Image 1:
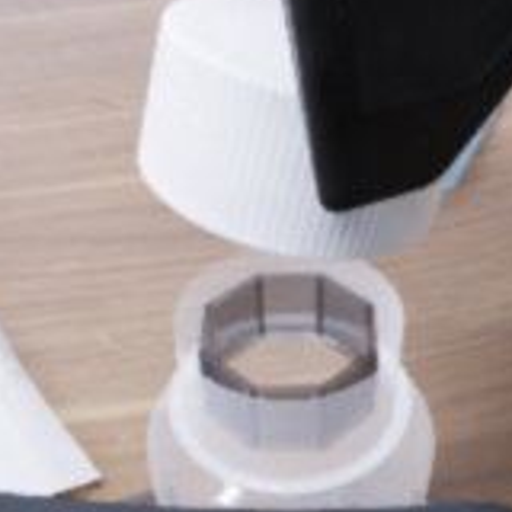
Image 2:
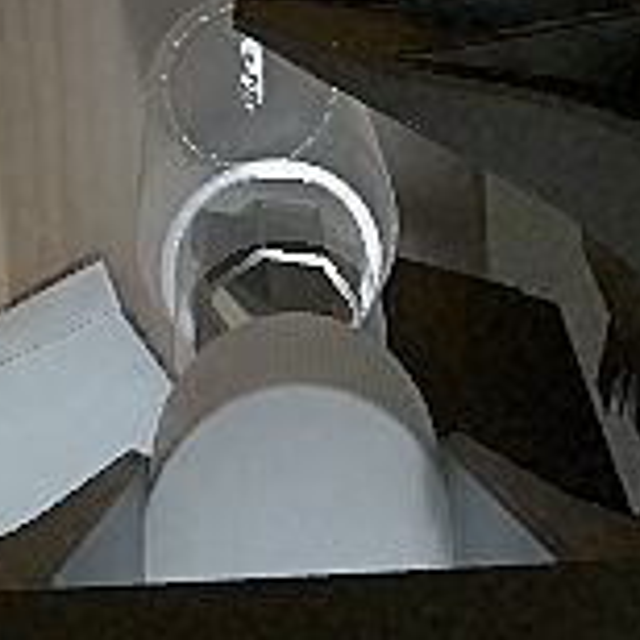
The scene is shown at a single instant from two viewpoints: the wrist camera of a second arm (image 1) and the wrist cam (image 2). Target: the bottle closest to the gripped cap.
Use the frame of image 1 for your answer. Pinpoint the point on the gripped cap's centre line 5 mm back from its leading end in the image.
[296, 140]
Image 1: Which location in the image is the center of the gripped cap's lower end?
[288, 176]
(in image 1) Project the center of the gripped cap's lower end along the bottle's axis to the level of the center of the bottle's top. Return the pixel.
[289, 327]
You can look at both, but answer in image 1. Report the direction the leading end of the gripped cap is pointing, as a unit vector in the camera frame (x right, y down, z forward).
[-0.21, 0.93, 0.30]
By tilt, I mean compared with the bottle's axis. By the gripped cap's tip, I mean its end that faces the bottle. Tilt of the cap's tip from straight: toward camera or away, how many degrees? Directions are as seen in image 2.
Away, 14°
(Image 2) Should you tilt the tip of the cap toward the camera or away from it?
toward
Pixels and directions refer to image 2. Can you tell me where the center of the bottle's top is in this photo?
[278, 328]
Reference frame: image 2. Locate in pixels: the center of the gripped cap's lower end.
[294, 466]
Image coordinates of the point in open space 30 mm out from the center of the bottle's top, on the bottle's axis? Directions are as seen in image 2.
[297, 498]
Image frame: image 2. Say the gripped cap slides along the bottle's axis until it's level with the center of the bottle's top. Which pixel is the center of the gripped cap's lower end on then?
[279, 328]
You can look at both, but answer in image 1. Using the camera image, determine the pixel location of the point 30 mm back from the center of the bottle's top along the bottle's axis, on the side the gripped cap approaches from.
[286, 144]
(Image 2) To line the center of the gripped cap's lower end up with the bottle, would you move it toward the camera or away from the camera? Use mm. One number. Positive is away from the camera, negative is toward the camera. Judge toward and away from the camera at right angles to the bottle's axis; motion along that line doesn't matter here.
0.1
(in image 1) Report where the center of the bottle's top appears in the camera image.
[288, 327]
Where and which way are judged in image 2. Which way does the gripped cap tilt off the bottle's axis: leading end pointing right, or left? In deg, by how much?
Right, 2 deg
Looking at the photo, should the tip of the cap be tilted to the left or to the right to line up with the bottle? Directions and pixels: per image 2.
To the left.
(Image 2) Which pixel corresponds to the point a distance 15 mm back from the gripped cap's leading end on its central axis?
[298, 542]
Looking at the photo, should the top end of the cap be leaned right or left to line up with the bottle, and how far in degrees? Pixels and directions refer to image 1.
Left, 13°
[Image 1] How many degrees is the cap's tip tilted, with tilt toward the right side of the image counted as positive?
-13°
